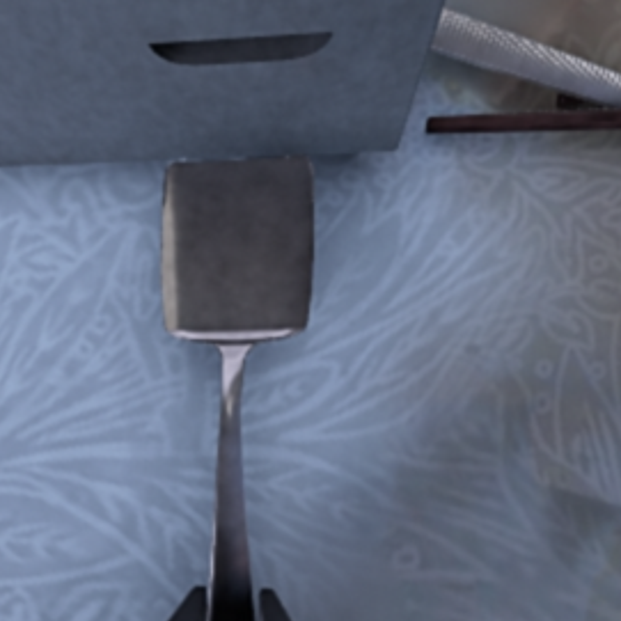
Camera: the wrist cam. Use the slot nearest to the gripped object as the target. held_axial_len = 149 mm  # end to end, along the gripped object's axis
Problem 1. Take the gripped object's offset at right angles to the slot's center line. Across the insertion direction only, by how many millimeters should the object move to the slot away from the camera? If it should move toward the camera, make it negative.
-16.3 mm
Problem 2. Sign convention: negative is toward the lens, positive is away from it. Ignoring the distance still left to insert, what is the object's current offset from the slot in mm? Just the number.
16.3
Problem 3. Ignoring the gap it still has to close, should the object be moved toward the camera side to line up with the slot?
Yes
